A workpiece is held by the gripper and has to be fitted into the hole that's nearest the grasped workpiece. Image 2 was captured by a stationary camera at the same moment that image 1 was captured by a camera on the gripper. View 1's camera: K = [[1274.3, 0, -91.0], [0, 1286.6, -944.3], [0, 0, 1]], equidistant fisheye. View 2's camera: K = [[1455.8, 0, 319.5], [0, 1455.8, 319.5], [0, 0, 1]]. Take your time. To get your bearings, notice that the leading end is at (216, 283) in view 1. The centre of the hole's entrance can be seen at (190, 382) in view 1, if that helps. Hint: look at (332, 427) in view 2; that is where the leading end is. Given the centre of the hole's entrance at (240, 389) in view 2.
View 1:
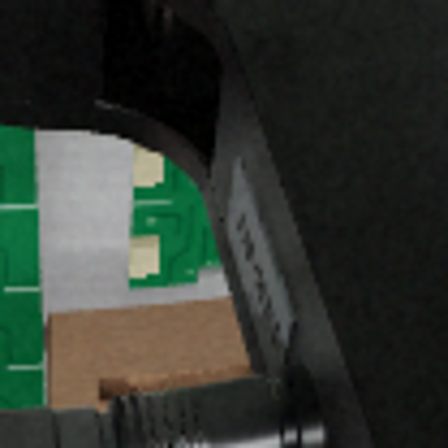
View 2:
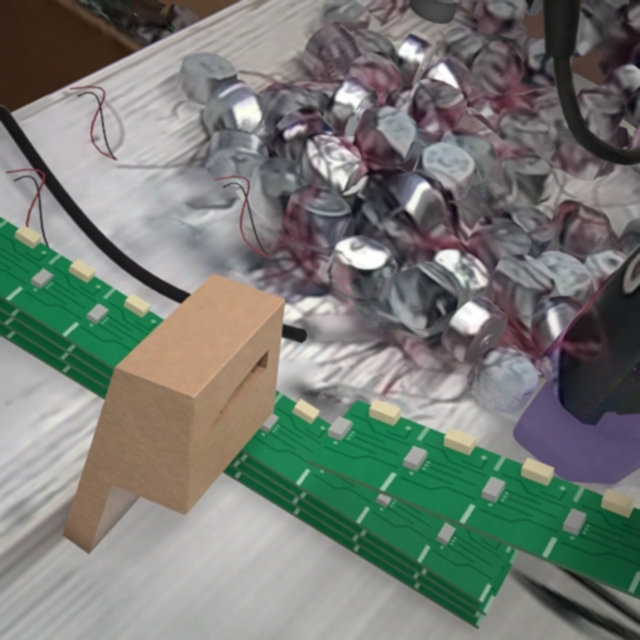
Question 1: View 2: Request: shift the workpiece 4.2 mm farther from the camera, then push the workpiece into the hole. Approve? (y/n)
Yes. It's already straight, so go ahead.
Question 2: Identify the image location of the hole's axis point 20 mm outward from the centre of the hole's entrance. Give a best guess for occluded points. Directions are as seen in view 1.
(193, 315)
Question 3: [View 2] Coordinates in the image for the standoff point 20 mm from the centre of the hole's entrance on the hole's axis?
(303, 413)
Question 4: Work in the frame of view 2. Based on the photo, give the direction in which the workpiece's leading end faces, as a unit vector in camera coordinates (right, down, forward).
[-0.89, -0.32, 0.33]
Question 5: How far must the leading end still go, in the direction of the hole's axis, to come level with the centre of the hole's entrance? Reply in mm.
30.3 mm
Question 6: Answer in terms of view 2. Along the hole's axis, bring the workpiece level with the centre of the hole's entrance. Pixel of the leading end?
(234, 390)
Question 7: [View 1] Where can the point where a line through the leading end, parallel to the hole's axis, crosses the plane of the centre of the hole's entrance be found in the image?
(211, 387)
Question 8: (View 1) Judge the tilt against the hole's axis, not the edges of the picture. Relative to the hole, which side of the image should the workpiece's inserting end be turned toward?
Right
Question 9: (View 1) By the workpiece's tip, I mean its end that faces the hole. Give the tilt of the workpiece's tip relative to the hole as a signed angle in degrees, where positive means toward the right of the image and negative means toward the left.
-1.6°
